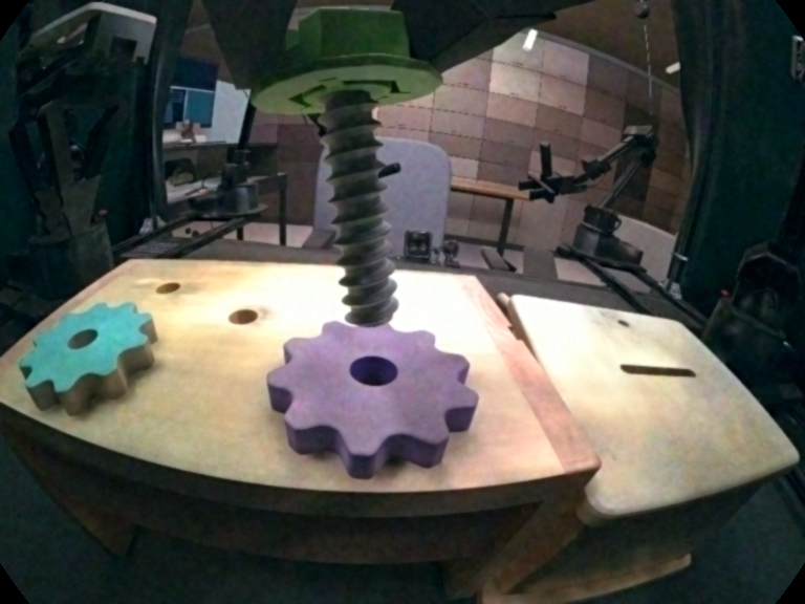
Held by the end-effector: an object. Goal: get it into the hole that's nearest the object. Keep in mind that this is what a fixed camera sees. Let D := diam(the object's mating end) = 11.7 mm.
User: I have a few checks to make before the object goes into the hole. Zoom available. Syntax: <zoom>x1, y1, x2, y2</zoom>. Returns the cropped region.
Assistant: <zoom>190, 90, 600, 500</zoom>
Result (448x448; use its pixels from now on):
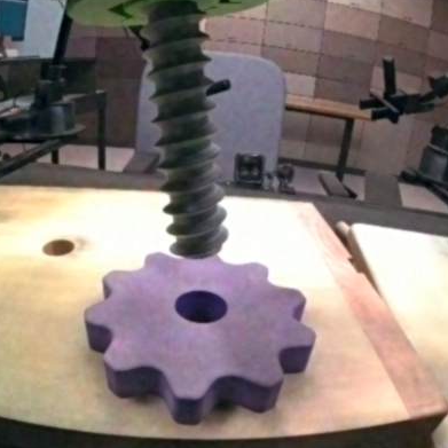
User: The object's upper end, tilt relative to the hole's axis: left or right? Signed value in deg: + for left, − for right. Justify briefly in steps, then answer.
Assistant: Lower end at [197, 250]
30 mm back along its center line: [177, 92]
If it were straight, that would be at [210, 92]
The difference has a component of 33.4 px left
At about 5.91 px/mm, that's 33.4 / 5.91 = 5.7 mm
Its upper end leans asin(5.7 / 30) = 11° that way, so its lower end points right
Final answer: 11
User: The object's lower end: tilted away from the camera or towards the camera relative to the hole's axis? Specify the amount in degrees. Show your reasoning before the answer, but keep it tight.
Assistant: If it were straight, the object would be seen about 61° from end-on
It's seen about 65° from end-on
Its upper end leans 65 - 61 = 4° away from the camera, so its lower end points towards the camera
Final answer: 4° towards
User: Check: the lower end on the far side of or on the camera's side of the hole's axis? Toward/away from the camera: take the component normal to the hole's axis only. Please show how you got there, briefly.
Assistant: Lower end at [197, 250], hole at [201, 305]
Gap along the axis ≈ 16.6 mm
Pushed straight in, it lands at [192, 316]
Its miss has a component of 11.2 px towards the camera
Scale that way ≈ 2.78 px/mm
Offset = 11.2 / 2.78 = 4.0 mm
Final answer: camera's side
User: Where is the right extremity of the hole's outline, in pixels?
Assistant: [227, 307]
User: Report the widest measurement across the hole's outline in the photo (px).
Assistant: 53
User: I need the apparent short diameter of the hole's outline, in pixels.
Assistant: 32
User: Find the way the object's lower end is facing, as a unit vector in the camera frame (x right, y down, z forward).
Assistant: [0.08, 0.92, 0.39]
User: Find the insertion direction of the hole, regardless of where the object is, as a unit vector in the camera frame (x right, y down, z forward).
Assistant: [-0.11, 0.89, 0.43]
